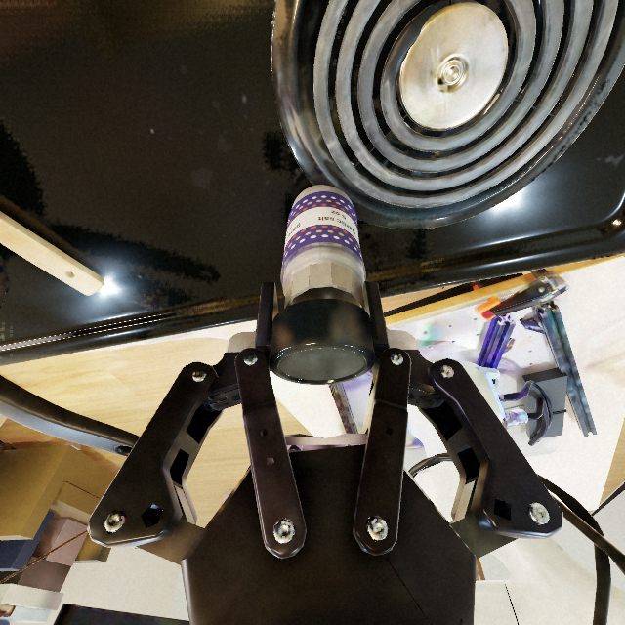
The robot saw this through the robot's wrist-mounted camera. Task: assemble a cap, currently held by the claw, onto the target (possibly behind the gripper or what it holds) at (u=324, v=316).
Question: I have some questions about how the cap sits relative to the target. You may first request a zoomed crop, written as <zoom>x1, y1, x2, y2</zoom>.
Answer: <zoom>250, 230, 420, 400</zoom>
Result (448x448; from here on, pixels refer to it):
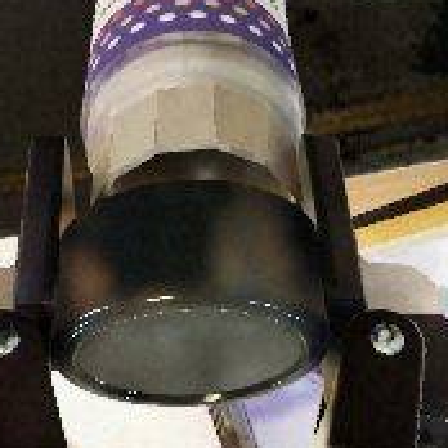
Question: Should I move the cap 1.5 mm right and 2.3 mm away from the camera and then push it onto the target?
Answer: Not yet. Tilt the cap's tail end 14.3° towards the camera, pivoting on its leading end. Then make that move, and guide it straight on.
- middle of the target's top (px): (197, 226)
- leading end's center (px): (189, 248)
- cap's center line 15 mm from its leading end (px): (190, 327)
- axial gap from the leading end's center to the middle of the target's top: 7.9 mm
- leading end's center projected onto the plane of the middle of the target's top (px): (188, 217)
